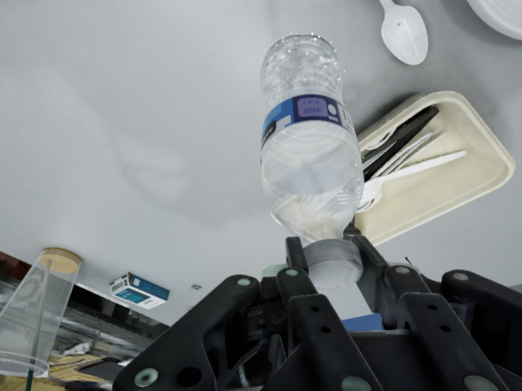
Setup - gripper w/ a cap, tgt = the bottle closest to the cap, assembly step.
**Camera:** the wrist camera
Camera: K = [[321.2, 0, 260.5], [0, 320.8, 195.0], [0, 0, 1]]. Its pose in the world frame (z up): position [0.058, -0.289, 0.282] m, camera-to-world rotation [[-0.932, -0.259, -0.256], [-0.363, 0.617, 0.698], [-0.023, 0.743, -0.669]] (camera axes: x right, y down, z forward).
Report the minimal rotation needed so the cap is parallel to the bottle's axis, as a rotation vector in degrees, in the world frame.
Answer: [0, 2, 0]
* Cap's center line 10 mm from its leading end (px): (331, 272)
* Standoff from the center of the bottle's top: 1.7 mm
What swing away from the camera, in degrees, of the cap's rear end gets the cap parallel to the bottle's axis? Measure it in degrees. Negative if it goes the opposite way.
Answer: -1
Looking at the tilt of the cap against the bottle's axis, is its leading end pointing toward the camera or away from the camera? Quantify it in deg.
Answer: Toward, 1°
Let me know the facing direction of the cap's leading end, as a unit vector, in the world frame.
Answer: [0.04, 0.00, -1.00]
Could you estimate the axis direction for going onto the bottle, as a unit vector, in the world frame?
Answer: [0.00, 0.00, -1.00]
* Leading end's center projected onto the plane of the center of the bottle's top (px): (327, 251)
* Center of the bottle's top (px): (320, 251)
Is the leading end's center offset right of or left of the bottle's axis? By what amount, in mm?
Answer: Right, 3.6 mm
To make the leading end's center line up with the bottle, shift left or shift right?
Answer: Left
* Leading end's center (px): (328, 254)
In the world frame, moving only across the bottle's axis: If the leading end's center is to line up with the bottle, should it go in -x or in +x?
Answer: +x
